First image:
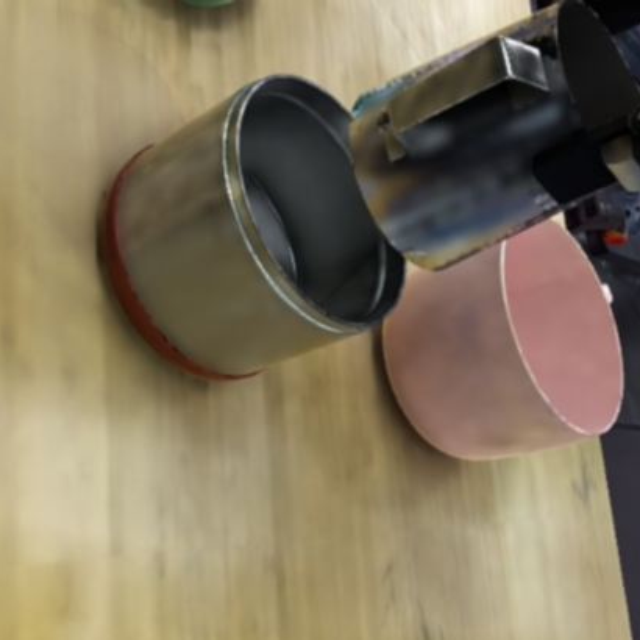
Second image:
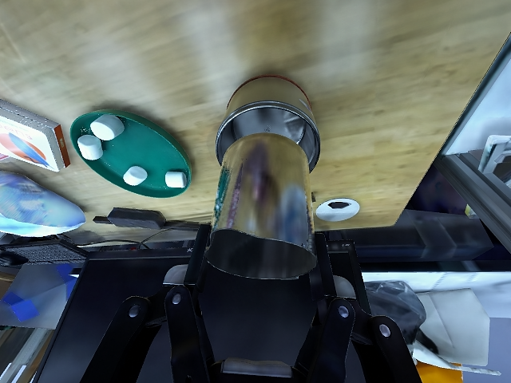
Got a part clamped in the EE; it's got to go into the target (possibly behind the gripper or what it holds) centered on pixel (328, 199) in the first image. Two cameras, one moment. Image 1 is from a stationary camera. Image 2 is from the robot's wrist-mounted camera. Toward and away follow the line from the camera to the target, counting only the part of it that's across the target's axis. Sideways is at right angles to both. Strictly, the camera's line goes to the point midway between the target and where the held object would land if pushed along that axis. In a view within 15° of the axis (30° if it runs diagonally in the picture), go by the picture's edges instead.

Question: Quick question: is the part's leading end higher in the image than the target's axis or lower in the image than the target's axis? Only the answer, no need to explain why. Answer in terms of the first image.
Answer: Lower

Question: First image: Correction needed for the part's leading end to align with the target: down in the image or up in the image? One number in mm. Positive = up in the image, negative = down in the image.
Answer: 7.2

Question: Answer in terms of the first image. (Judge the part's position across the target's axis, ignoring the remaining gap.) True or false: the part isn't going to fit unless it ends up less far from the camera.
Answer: True

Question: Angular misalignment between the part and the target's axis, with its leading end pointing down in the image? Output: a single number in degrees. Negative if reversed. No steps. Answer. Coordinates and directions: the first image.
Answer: 0

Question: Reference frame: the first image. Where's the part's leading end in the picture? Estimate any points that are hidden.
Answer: (407, 179)

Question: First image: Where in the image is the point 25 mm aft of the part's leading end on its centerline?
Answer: (459, 155)

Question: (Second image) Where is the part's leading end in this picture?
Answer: (264, 170)

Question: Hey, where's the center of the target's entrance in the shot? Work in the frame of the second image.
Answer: (266, 157)

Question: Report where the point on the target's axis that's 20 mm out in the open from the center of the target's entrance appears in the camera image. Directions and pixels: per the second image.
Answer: (266, 169)

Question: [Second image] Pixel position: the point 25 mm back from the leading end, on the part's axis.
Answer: (263, 190)

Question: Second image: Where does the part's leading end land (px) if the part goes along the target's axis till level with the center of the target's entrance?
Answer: (265, 149)

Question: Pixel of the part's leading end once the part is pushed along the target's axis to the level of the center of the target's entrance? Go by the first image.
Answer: (344, 210)
